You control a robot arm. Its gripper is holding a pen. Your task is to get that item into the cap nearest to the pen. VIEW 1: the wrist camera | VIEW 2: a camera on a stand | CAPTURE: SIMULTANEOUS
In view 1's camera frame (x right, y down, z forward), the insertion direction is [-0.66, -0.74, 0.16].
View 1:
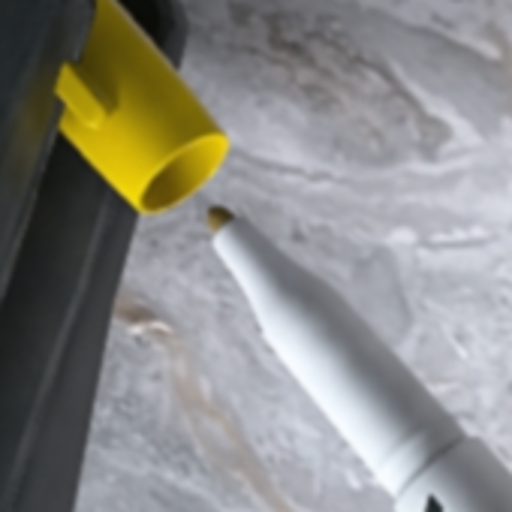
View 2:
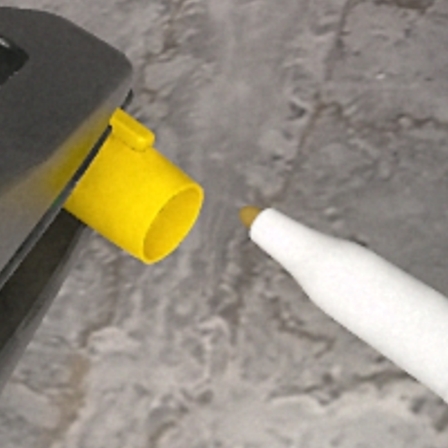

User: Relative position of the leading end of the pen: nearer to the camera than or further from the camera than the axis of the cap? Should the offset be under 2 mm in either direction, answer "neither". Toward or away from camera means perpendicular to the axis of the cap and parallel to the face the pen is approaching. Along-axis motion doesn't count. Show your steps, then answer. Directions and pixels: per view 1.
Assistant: View 1: leading end at [210, 208], cap at [184, 174]
View 2: leading end at [240, 209], cap at [172, 224]
Let g be the gap along the axis, d the offset away from view 1's camera, and s the offset to the right in view 1
s ≈ -0.2 mm
In view 1 it looks 3.8 mm out along the axis: 0.93 g + 0.36 d = 3.8
In view 2 it looks -5.7 mm across the axis (down is positive): 0.95 d - 0.32 s = -5.7
Solving: g = 6.4 mm, d = -6.1 mm
Final answer: Nearer
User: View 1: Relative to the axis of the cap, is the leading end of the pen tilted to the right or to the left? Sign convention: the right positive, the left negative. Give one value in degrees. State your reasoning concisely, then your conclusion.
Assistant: Leading end at [210, 208]
30 mm back along its center line: [419, 453]
If it were straight, that would be at [423, 451]
The difference has a component of 3.6 px to the left
At about 11.31 px/mm, that's 3.6 / 11.31 = 0.3 mm
Its tail end leans asin(0.3 / 30) = 1° that way, so its leading end points to the right
Final answer: +1
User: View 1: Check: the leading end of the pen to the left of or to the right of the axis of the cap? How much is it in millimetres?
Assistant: Left, 0.2 mm
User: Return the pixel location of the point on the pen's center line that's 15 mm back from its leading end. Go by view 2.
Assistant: [352, 284]
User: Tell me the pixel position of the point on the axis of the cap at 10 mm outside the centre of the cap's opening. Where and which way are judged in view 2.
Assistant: [239, 273]
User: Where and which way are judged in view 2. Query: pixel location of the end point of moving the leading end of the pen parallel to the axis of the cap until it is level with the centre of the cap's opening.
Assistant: [196, 178]
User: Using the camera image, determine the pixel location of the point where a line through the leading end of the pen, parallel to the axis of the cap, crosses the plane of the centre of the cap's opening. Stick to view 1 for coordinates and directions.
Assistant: [165, 157]
